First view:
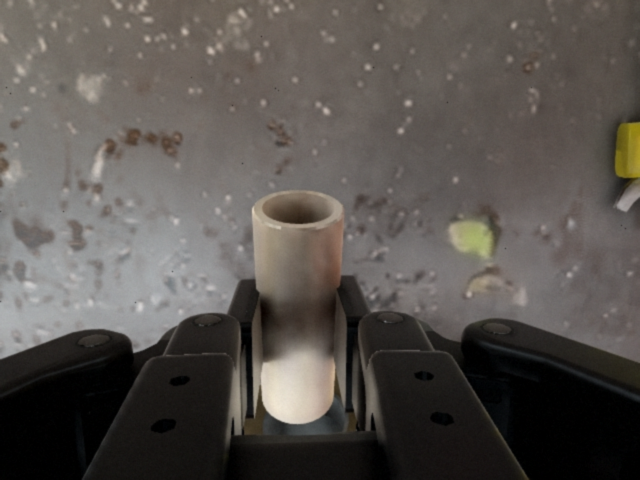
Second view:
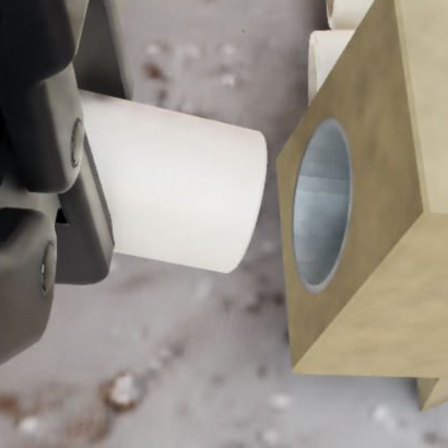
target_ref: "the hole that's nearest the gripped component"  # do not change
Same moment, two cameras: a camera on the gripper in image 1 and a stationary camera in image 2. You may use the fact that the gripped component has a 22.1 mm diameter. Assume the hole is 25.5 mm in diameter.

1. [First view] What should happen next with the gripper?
Tilt the gripped component's tail end 7.7° left, pivoting on its leading end. Then slide it straight in.

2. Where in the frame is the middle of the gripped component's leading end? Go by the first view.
[297, 394]

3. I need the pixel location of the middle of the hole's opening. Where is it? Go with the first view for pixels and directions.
[305, 420]

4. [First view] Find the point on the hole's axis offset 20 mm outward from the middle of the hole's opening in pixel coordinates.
[297, 376]

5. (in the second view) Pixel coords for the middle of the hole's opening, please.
[320, 204]

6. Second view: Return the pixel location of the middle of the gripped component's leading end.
[245, 202]

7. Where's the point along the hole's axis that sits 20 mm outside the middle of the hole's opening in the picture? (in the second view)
[194, 192]

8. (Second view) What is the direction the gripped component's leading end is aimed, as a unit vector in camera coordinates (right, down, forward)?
[0.90, 0.23, 0.38]

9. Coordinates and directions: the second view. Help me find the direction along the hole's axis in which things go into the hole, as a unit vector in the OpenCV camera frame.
[0.89, 0.11, 0.45]

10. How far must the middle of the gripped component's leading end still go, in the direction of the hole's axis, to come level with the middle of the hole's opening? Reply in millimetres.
12.3 mm

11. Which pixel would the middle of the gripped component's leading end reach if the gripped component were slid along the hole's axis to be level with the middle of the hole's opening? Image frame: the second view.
[320, 209]

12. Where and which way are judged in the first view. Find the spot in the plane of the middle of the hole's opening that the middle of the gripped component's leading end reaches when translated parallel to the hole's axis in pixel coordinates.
[302, 420]
